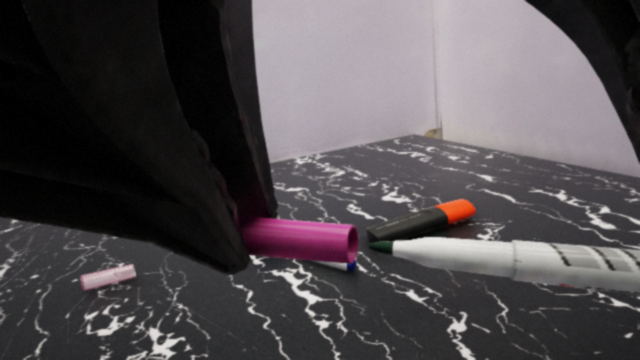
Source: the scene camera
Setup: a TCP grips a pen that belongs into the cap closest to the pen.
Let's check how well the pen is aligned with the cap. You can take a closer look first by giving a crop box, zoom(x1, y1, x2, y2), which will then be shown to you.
zoom(320, 190, 470, 340)
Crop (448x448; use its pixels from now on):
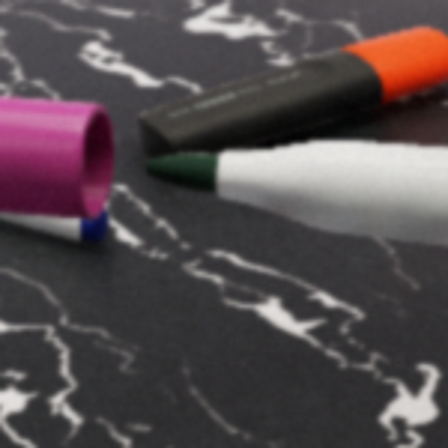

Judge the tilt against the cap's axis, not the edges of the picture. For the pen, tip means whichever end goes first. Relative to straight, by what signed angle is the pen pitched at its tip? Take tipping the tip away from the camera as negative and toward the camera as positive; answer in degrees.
+4°

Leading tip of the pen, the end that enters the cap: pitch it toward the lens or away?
Away

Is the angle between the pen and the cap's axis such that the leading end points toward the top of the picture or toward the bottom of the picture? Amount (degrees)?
up, 1°

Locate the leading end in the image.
[145, 167]

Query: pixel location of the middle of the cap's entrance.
[97, 162]

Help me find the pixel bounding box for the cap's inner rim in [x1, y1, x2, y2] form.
[82, 112, 112, 211]

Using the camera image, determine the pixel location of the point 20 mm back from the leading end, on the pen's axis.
[371, 189]

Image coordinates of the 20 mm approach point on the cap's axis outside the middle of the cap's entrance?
[315, 180]

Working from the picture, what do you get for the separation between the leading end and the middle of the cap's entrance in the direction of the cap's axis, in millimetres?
4.6 mm

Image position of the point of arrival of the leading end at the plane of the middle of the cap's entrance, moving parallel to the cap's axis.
[98, 163]
